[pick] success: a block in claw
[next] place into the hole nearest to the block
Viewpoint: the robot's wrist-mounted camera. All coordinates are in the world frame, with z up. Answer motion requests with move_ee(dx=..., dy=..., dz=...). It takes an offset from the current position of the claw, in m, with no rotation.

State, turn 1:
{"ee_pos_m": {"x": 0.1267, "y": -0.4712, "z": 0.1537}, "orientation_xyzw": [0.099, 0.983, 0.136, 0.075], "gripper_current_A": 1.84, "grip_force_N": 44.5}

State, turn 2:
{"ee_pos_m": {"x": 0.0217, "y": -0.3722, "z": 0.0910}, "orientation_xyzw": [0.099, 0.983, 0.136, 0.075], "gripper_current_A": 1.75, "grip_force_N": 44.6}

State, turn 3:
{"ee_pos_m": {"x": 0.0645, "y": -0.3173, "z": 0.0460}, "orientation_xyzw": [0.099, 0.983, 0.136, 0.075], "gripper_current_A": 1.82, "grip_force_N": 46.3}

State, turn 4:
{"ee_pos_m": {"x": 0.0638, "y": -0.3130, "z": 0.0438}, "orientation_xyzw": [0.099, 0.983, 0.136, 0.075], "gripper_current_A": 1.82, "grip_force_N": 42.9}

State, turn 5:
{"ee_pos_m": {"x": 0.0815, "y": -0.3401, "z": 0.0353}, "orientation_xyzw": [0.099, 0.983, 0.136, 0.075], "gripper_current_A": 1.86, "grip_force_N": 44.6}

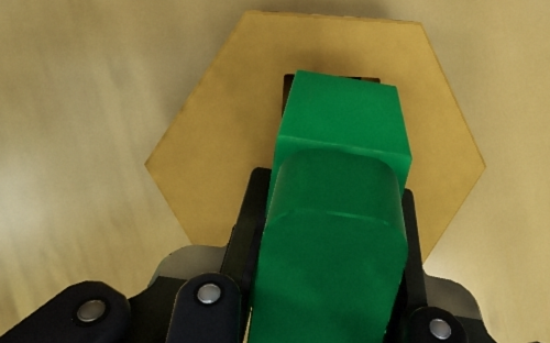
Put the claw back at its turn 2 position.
move_ee(dx=-0.0598, dy=-0.0321, dz=0.0557)
